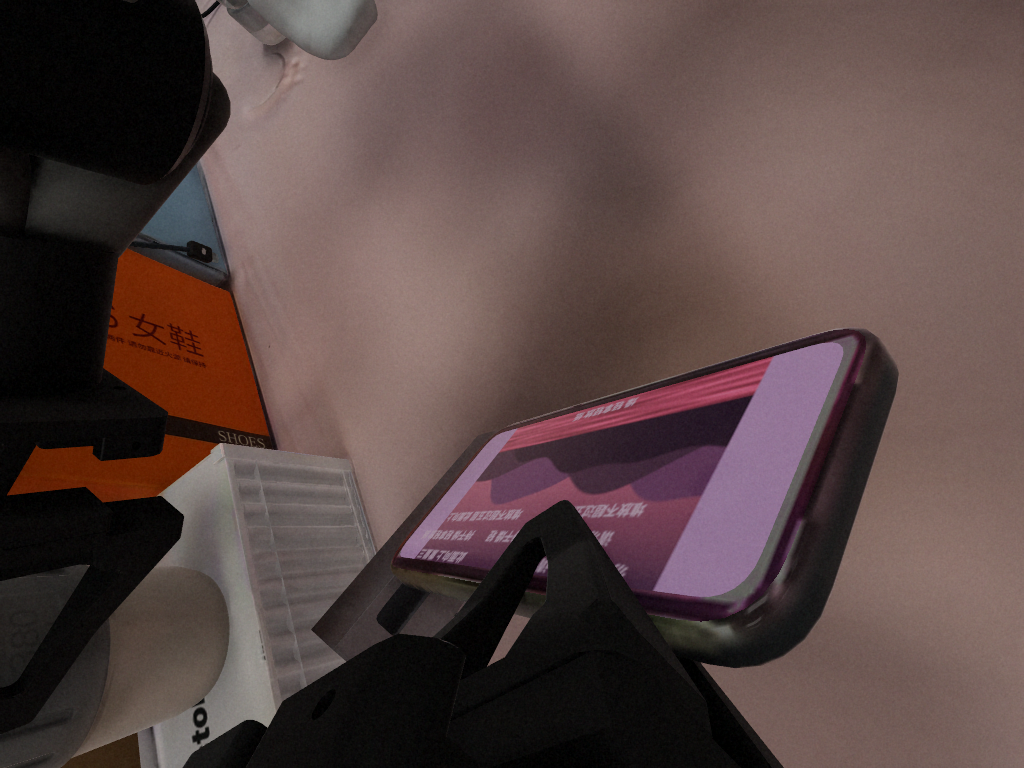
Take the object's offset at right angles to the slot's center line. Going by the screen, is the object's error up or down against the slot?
The error is up on the screen.
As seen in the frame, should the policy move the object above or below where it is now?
Below
